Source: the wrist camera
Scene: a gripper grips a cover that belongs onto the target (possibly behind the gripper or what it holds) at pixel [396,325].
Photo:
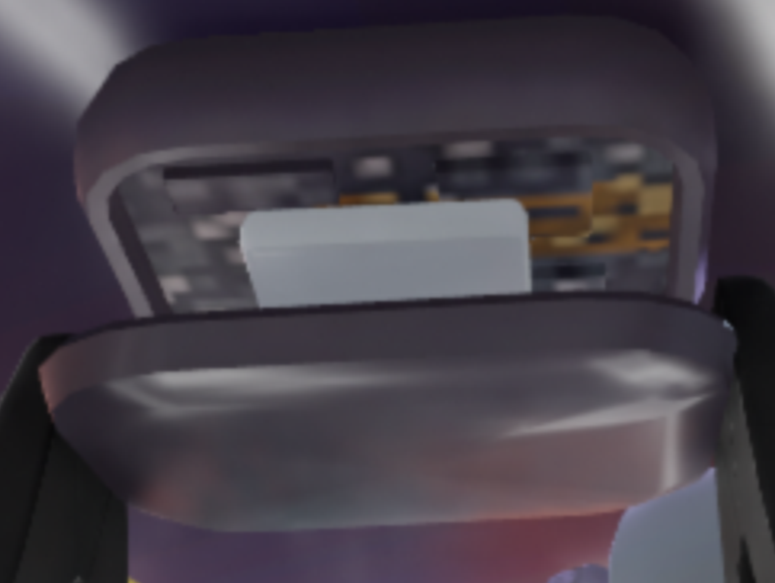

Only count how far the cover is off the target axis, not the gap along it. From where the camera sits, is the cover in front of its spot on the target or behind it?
in front
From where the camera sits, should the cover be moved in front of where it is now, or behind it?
behind
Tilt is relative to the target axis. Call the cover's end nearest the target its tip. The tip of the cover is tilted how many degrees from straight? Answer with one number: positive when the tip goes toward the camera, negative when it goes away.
+6°
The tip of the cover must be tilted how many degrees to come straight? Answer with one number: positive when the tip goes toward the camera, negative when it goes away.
-6°
